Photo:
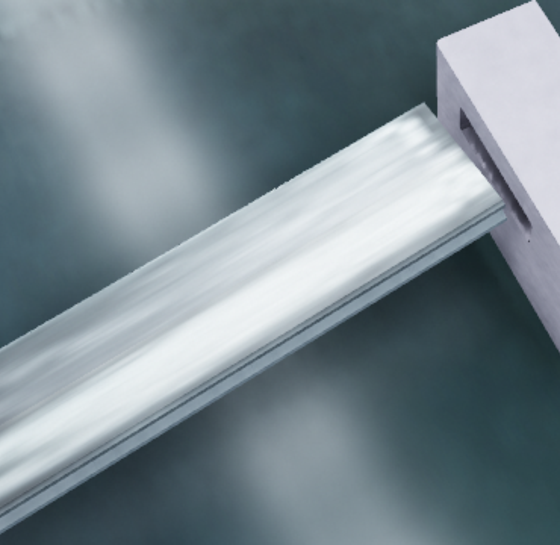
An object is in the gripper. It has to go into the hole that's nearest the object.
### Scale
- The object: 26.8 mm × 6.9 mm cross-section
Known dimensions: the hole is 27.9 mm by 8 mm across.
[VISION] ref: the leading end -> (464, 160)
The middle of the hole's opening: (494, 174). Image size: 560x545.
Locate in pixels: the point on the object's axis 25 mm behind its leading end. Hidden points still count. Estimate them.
(343, 232)
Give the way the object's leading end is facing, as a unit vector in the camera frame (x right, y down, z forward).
[0.83, -0.52, 0.18]
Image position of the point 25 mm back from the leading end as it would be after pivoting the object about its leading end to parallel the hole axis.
(336, 217)
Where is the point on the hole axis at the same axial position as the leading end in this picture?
(466, 187)
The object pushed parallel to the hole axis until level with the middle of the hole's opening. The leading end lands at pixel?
(493, 147)
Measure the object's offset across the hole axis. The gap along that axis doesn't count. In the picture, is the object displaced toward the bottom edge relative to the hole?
No
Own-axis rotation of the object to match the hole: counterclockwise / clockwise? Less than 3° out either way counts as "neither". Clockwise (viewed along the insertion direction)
clockwise
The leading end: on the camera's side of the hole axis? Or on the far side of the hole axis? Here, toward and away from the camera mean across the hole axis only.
camera's side
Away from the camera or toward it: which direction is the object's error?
Toward the camera.
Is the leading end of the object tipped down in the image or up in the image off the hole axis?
up
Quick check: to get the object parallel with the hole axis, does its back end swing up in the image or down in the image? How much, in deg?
up, 7°
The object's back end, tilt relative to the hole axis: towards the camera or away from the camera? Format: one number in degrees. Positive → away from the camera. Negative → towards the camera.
1
